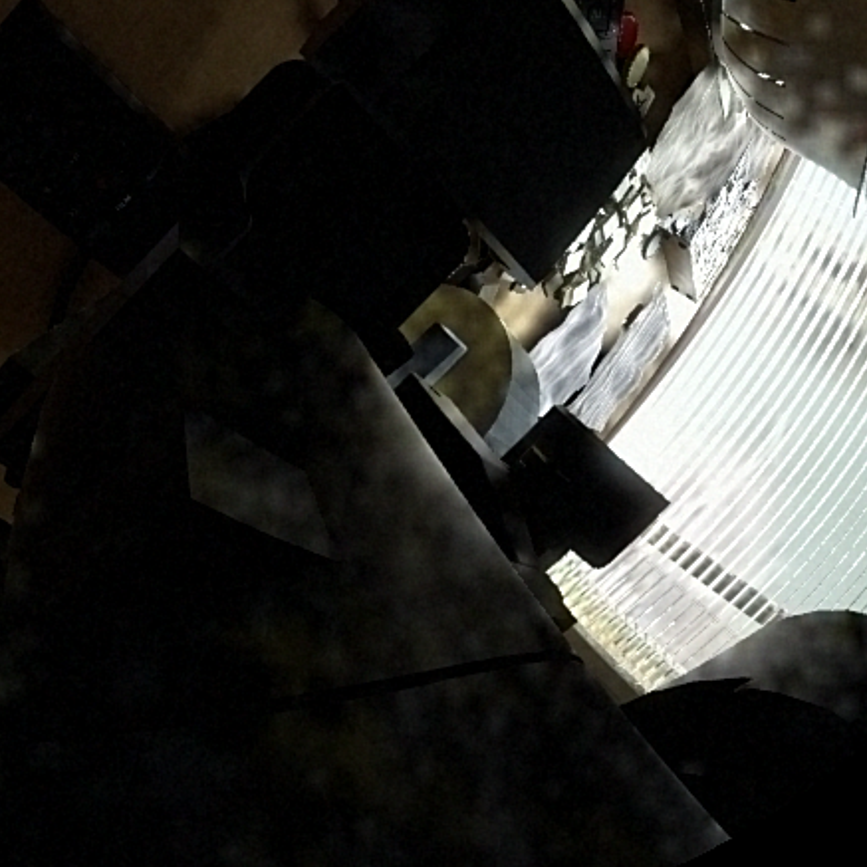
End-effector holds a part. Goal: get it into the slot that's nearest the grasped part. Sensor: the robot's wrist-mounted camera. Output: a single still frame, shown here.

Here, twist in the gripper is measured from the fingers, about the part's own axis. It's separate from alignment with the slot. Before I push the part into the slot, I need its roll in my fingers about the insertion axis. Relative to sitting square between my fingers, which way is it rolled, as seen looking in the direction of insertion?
Clockwise
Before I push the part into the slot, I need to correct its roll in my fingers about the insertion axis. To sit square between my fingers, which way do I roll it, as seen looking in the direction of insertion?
Counterclockwise
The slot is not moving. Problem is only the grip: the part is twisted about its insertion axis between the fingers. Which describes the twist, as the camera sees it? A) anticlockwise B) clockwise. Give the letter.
B
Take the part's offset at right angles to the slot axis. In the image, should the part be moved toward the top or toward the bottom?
Top
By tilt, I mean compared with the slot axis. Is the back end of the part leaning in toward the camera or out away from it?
away
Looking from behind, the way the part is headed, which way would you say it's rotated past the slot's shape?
Clockwise.
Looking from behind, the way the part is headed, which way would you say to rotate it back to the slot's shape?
Counterclockwise.
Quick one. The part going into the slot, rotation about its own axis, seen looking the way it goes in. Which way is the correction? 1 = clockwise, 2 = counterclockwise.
2
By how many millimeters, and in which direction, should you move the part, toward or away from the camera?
14.1 mm toward the camera
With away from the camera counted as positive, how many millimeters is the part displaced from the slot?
14.1 mm
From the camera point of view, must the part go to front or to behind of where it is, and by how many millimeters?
To front, 14.1 mm
